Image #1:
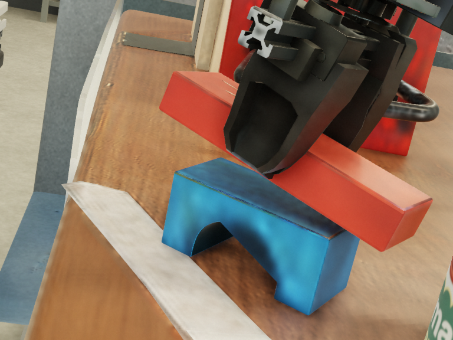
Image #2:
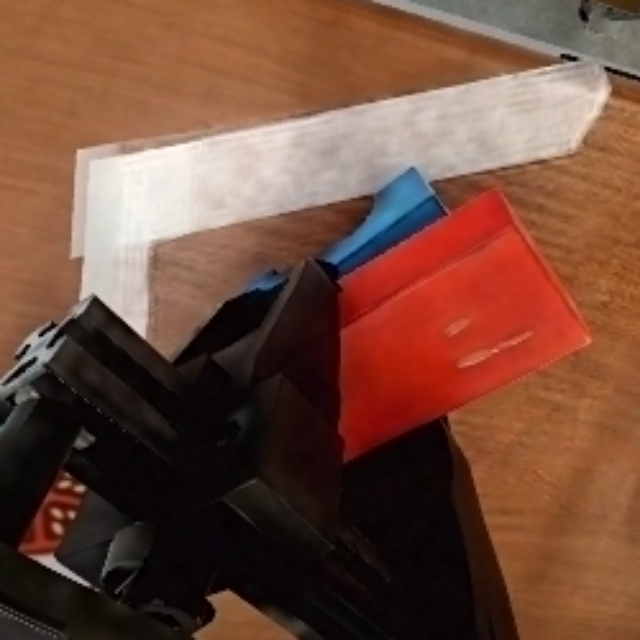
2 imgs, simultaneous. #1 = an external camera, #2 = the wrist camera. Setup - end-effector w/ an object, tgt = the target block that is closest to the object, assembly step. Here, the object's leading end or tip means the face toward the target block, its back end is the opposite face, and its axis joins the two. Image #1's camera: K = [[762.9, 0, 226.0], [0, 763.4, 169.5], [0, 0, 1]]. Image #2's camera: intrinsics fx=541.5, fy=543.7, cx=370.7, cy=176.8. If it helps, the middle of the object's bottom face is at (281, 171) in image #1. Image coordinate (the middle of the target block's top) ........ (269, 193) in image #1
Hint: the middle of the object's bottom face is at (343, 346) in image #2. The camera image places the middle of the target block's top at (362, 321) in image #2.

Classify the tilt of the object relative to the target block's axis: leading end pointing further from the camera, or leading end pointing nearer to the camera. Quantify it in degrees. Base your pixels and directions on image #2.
Nearer, 10°

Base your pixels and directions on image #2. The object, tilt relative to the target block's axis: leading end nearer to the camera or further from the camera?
Nearer

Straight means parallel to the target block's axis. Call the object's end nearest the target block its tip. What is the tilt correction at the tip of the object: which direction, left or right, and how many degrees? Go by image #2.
Left, 5°

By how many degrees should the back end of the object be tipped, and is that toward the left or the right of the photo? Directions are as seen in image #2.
5°, toward the right.

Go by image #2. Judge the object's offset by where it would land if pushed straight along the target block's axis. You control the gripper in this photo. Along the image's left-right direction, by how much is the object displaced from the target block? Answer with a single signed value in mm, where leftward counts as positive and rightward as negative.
+5 mm

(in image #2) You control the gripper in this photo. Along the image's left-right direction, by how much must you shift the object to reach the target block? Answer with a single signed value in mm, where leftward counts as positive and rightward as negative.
-5 mm
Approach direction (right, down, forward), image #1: [-0.20, 0.92, 0.34]
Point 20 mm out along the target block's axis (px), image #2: (368, 375)
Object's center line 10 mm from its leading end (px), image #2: (340, 384)
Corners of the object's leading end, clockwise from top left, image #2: (140, 396), (495, 183), (568, 291), (228, 468)
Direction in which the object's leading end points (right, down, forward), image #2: [0.00, -0.42, 0.91]
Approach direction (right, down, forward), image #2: [-0.08, -0.25, 0.96]
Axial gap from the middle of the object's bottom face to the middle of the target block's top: 10 mm
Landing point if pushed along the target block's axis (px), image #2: (341, 322)
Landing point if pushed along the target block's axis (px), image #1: (275, 199)

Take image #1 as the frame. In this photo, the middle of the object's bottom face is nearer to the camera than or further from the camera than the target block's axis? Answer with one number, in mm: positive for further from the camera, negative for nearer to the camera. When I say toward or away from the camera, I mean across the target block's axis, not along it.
-4

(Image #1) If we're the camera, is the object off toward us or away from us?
toward us
